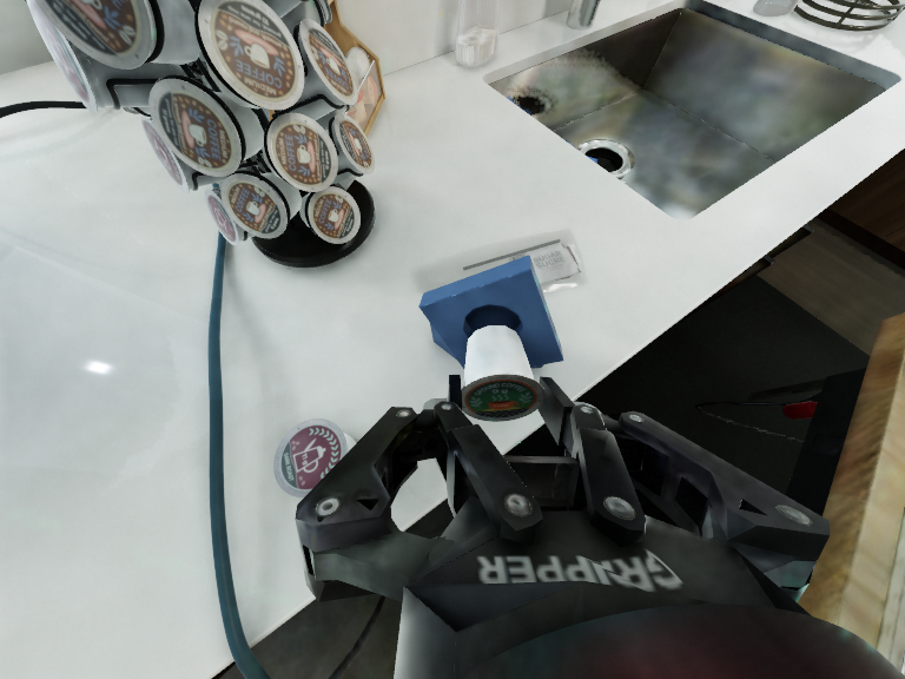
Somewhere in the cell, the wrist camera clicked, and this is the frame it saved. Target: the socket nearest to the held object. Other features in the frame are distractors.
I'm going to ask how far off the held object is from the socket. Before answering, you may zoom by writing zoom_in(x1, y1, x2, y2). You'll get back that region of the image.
zoom_in(410, 290, 550, 430)
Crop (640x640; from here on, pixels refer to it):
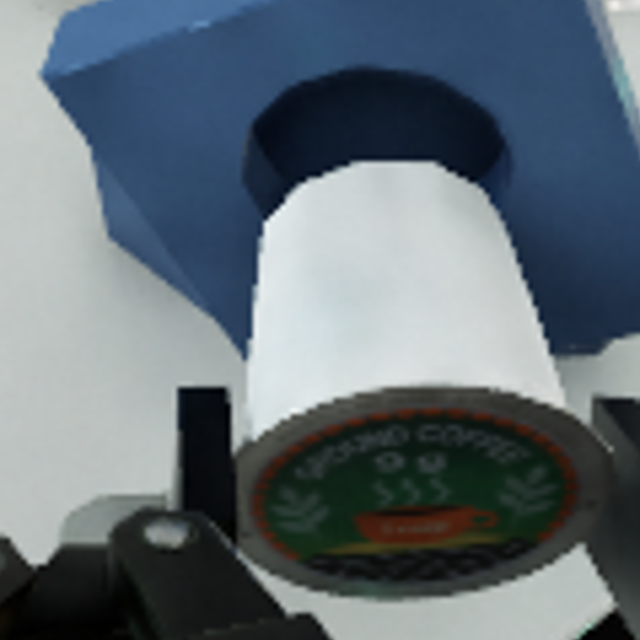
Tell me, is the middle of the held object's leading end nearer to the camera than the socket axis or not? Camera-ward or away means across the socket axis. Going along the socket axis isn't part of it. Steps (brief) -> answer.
Leading end at (380, 245), socket at (374, 173)
Gap along the axis ≈ 3.0 mm
Pushed straight in, it lands at (380, 231)
Its miss has a component of 56.8 px further from the camera
Scale that way ≈ 4.74 px/mm
Offset = 56.8 / 4.74 = 12.0 mm
So: No
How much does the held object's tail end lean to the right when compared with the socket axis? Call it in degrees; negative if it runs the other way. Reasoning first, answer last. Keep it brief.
Leading end at (380, 245)
30 mm back along its center line: (400, 405)
If it were straight, that would be at (369, 404)
The difference has a component of 31.3 px to the right
At about 7.45 px/mm, that's 31.3 / 7.45 = 4.2 mm
Its tail end leans asin(4.2 / 30) = 8° that way, so its leading end points to the left
So: 8
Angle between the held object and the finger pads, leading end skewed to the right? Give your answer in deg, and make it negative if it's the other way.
0
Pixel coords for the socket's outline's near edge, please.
(381, 66)
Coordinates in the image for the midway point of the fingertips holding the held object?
(399, 451)
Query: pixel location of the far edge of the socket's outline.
(368, 265)
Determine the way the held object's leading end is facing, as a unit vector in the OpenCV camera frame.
[0.01, -0.72, 0.70]
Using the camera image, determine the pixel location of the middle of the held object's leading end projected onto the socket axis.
(373, 187)
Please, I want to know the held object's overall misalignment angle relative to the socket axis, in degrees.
8
